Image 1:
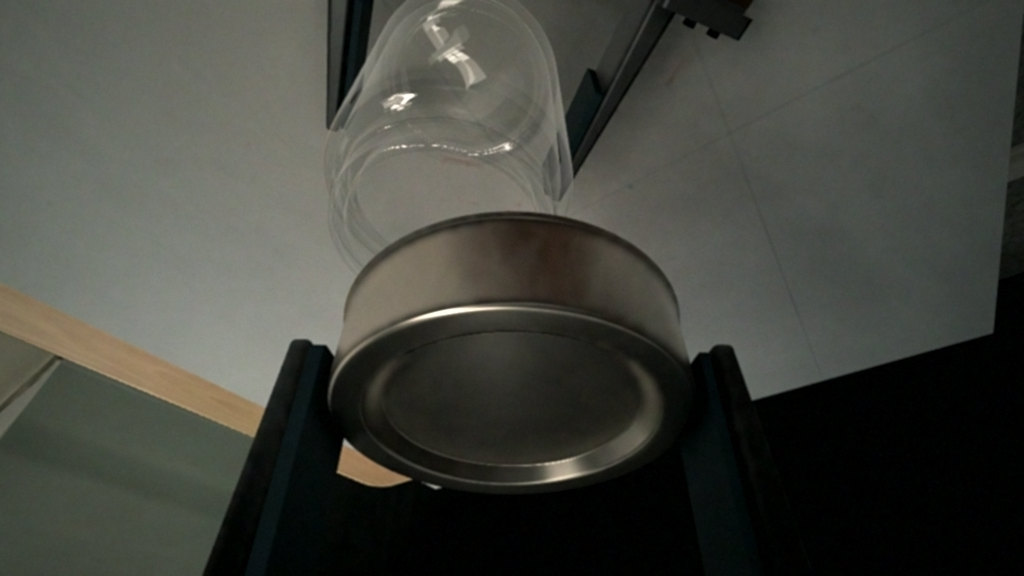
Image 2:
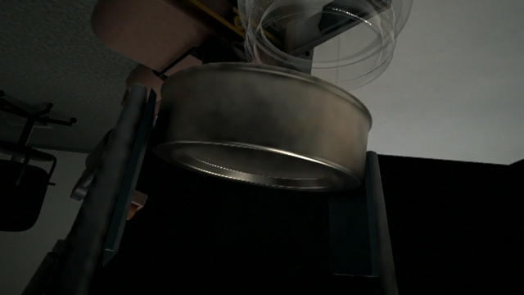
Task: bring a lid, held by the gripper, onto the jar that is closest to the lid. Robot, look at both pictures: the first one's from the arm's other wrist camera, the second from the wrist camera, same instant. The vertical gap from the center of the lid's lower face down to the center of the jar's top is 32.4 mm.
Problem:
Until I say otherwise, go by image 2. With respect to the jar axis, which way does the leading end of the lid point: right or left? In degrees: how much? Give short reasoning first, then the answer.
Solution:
Leading end at (264, 118)
20 mm back along its center line: (255, 171)
If it were straight, that would be at (256, 171)
The difference has a component of 0.4 px left
At about 2.86 px/mm, that's 0.4 / 2.86 = 0.1 mm
Its rear end leans asin(0.1 / 20) = 0° that way
Answer: 0 deg
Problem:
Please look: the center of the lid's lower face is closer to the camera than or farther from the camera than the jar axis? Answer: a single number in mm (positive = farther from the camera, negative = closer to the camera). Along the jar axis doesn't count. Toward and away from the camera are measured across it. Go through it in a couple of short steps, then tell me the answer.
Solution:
Image 2: leading end at (264, 118), jar at (314, 61)
Image 1: leading end at (511, 342), jar at (442, 242)
Let g be the gap along the axis, d the offset away from image 2's camera, and s the offset to the right in image 2
s ≈ -16.4 mm
In image 2 it looks 20.9 mm out along the axis: 0.83 g + 0.56 d + 0.04 s = 20.9
In image 1 it looks 19.8 mm out along the axis: 0.66 g - 0.6 d + 0.45 s = 19.8
Solving: g = 32.5 mm, d = -9.6 mm
Answer: -9.6
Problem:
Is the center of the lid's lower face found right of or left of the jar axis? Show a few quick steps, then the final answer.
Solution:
Leading end at (264, 118), jar at (314, 61)
Gap along the axis ≈ 32.4 mm
Pushed straight on, it lands at (276, 43)
Its miss has a component of 39.9 px left
Scale that way ≈ 2.43 px/mm
Offset = 39.9 / 2.43 = 16.4 mm
Answer: left
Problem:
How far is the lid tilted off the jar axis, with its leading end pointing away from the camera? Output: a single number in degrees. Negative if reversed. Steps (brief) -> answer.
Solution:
Leading end at (264, 118)
20 mm back along its center line: (255, 171)
If it were straight, that would be at (256, 171)
The difference has a component of 0.2 px farther from the camera
At about 0.59 px/mm, that's 0.2 / 0.59 = 0.3 mm
Its rear end leans asin(0.3 / 20) = 1° that way, so its leading end points closer to the camera
Answer: -1
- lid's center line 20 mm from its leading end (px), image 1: (511, 423)
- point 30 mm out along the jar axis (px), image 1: (429, 329)
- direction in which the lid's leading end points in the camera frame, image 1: [0.00, -0.71, 0.70]
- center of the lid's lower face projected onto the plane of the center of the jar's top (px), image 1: (511, 247)
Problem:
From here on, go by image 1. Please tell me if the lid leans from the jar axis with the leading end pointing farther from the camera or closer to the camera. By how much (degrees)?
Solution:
farther, 1 deg
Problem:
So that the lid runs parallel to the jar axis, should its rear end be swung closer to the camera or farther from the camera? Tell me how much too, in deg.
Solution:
farther, 1 deg
